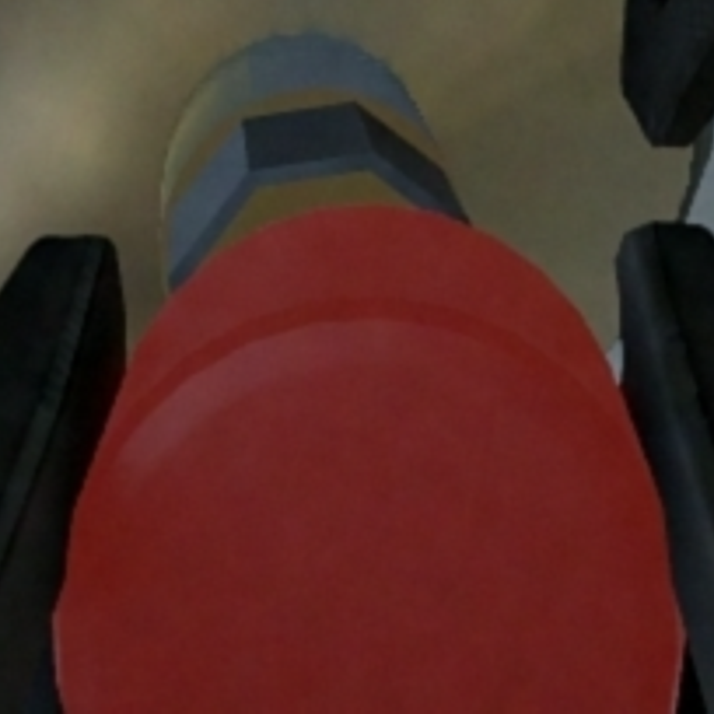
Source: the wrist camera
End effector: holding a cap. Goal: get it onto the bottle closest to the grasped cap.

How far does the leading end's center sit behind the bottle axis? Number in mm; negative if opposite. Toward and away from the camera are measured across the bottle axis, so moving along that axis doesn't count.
-3

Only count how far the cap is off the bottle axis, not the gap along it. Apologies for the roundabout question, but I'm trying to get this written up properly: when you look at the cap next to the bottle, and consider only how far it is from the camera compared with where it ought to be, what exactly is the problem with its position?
It's too close to the camera

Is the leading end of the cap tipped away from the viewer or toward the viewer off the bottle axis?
away

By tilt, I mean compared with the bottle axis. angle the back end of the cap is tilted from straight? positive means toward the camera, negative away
+3°

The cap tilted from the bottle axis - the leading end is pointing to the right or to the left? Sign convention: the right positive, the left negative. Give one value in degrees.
+6

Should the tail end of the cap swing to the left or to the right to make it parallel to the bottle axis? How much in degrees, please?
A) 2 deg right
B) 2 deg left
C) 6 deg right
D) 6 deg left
C
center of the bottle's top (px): (330, 317)
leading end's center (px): (369, 460)
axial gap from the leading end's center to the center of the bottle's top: 31 mm
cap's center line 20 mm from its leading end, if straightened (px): (413, 652)
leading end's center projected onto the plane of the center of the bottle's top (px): (327, 278)
